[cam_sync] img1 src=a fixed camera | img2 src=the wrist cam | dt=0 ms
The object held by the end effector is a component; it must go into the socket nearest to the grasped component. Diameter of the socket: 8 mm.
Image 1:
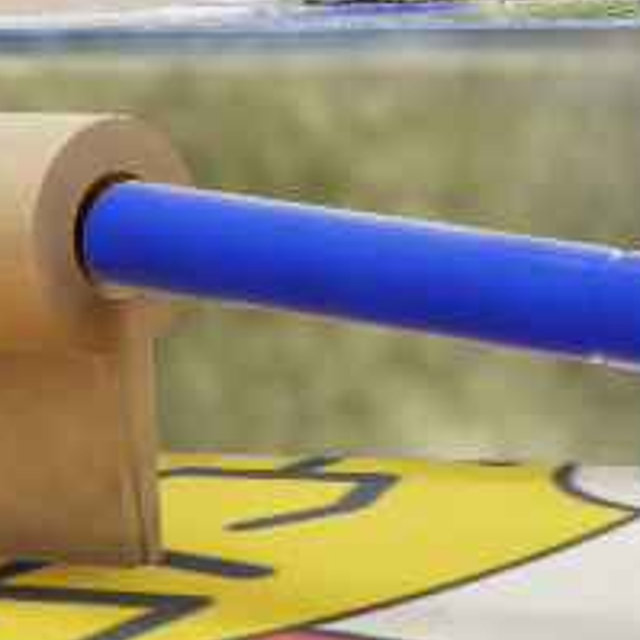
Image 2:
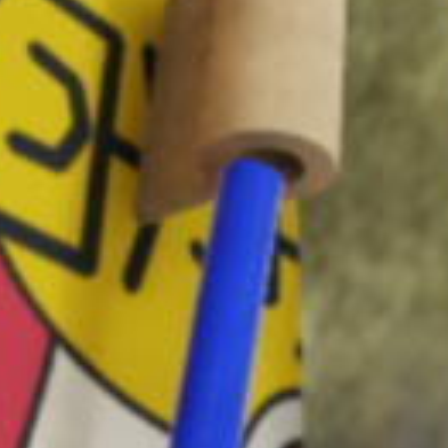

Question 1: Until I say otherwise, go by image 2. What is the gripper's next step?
Tilt the component's tail end 4.9° right and 3.2° closer to the camera, pivoting on its leading end. Move the component 1.5 mm right and 2.3 mm farther from the camera. Then slide it straight in.
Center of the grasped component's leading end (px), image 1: (120, 233)
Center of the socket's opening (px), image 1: (120, 234)
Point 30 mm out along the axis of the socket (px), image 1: (549, 246)
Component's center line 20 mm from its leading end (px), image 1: (403, 275)
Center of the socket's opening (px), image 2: (267, 167)
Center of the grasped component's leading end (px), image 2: (252, 174)
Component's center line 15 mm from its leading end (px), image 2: (227, 311)
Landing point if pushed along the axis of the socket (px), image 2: (253, 155)
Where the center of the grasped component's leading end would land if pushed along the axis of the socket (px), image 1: (88, 232)
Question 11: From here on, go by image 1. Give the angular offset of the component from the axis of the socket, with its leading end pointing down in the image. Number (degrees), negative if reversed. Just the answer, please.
-5.8
